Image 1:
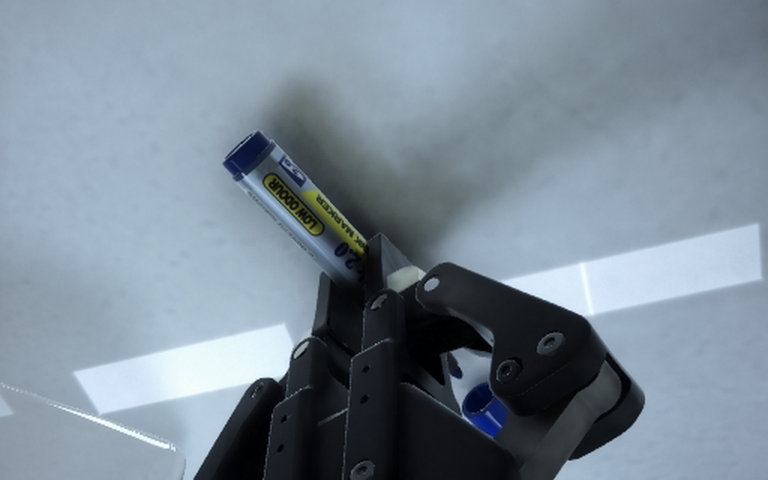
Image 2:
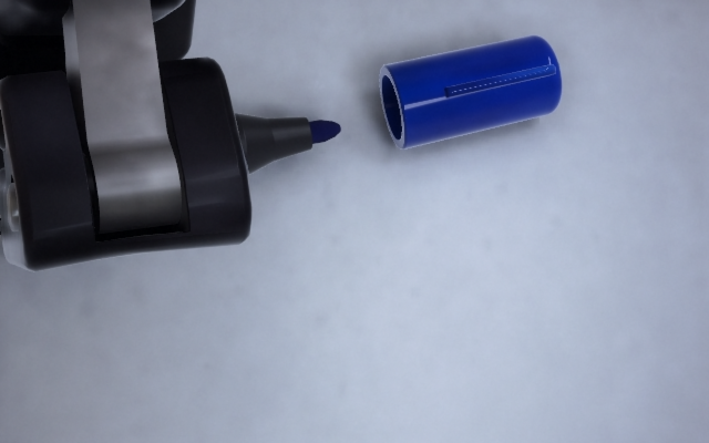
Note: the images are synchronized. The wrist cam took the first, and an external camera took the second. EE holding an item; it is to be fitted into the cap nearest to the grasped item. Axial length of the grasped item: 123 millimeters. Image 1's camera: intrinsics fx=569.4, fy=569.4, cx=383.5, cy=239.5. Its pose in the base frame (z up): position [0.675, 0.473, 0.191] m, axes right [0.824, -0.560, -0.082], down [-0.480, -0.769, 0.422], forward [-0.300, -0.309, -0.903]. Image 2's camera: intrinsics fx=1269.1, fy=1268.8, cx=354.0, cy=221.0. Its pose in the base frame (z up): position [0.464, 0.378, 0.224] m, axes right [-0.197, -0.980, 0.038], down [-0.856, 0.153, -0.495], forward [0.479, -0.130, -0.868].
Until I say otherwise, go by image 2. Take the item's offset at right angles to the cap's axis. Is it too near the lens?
No

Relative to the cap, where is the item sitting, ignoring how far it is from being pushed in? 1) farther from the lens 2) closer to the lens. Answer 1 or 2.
1
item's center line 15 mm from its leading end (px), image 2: [270, 139]
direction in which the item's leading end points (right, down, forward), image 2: [0.95, -0.18, 0.24]

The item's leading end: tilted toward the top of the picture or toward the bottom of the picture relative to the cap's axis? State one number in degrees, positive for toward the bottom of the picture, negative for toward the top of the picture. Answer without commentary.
2.9

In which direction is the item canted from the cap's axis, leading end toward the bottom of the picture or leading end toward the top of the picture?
down
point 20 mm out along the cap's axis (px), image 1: [449, 365]

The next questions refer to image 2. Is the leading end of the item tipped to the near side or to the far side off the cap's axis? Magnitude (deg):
3.7° to the far side

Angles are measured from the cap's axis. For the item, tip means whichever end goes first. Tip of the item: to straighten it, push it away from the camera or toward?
Toward
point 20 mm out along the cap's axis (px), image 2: [297, 128]
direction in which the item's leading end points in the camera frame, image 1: [0.63, 0.69, 0.36]
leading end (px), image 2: [341, 127]

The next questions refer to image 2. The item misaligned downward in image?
Yes
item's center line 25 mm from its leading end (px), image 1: [423, 338]
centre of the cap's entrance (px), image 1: [479, 398]
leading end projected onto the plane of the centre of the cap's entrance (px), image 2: [392, 116]
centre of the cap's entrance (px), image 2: [391, 107]
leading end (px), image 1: [461, 377]
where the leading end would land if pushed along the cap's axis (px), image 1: [477, 395]
